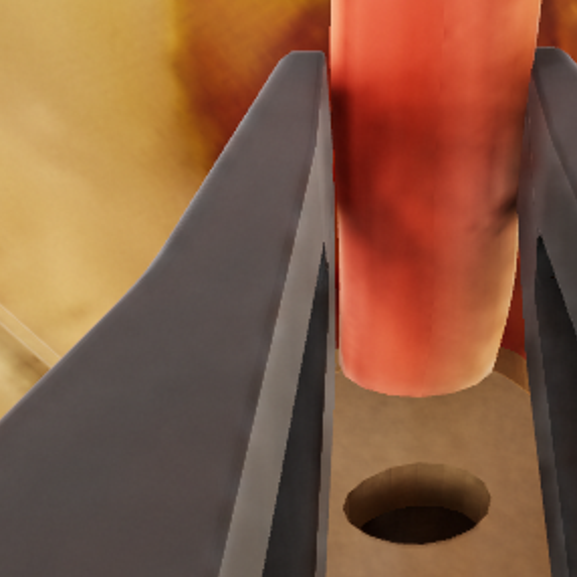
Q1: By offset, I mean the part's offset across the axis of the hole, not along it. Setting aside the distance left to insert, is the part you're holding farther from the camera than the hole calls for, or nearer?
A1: Farther
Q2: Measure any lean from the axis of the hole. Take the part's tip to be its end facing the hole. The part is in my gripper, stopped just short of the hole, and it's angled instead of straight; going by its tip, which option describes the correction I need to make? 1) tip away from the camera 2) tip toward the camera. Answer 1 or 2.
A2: 1
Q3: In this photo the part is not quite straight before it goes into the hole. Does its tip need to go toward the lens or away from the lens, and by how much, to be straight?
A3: Away from the lens, 4°
